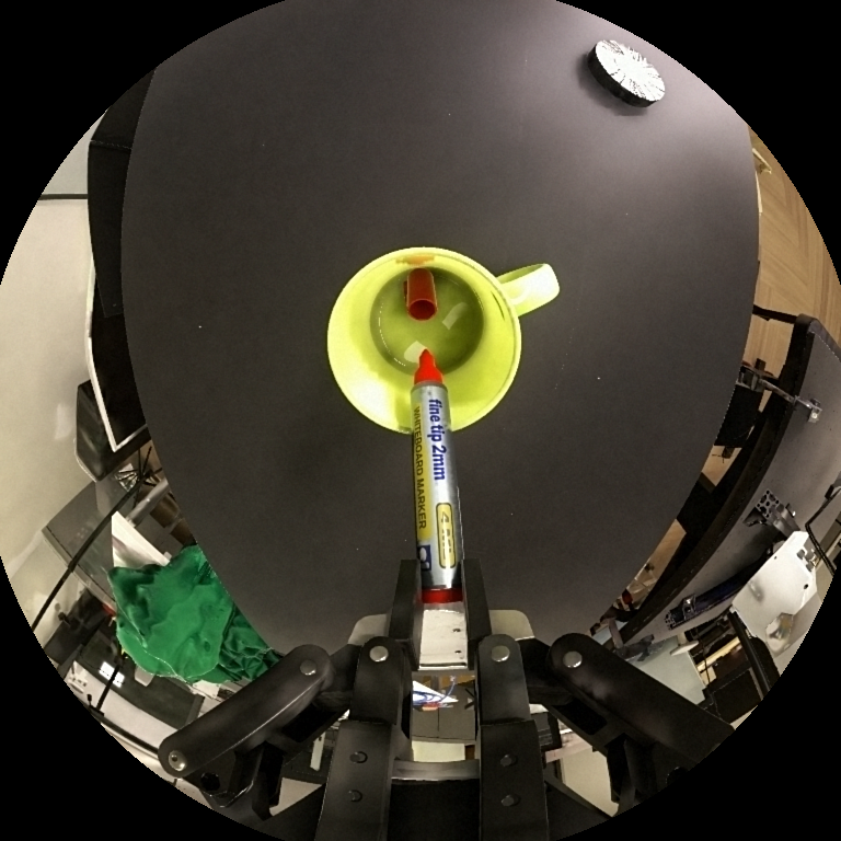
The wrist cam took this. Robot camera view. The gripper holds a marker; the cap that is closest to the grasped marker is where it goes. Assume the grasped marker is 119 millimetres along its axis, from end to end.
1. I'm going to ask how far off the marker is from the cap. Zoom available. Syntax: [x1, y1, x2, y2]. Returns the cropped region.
[350, 280, 500, 430]
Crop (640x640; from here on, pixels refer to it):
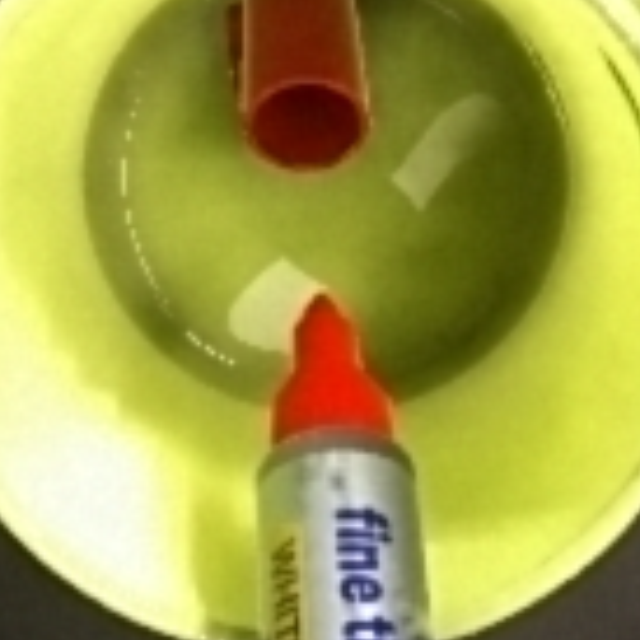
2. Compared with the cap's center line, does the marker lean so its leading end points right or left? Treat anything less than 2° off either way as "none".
none
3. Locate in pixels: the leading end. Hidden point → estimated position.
(320, 294)
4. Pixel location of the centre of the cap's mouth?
(306, 126)
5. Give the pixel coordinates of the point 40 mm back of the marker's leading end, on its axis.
(342, 576)
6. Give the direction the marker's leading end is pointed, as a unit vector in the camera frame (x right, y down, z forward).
[-0.05, -0.87, 0.48]
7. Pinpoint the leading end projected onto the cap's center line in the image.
(316, 294)
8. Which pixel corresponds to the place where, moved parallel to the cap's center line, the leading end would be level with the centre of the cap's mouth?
(310, 127)
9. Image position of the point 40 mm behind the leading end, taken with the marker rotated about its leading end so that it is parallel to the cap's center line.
(337, 578)
